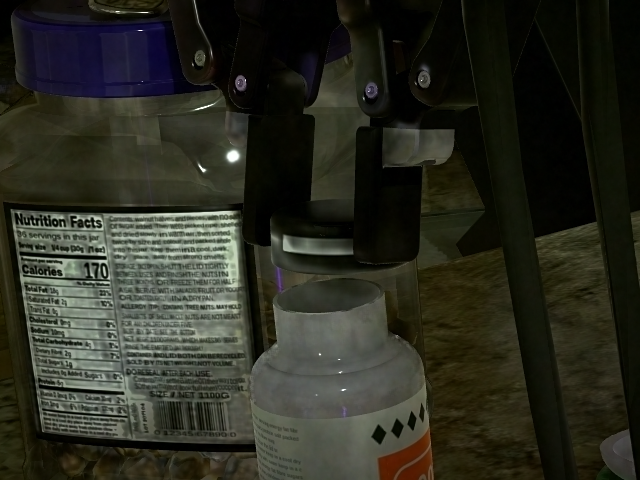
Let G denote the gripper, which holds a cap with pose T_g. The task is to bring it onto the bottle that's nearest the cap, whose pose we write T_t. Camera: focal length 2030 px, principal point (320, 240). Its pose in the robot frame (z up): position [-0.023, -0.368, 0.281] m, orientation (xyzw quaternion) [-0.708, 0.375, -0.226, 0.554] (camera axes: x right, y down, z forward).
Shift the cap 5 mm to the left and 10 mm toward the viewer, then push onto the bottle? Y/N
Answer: No. Swing the cap's top 4° to the left and 5° toward the viewer, pivoting on its lower end. Then make that move, and slide it straight on.
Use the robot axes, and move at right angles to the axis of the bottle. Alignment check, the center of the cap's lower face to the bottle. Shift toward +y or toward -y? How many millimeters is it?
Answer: -y, 3 mm
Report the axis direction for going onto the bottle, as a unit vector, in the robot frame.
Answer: [0.00, 0.00, -1.00]
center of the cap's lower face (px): (341, 260)
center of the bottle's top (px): (328, 295)
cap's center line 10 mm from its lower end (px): (340, 226)
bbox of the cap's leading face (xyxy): [271, 245, 411, 275]
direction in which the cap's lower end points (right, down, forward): [0.03, 0.98, 0.20]
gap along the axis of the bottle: 7 mm
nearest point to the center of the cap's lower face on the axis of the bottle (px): (326, 272)
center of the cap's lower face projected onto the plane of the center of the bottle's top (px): (343, 283)
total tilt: 6°
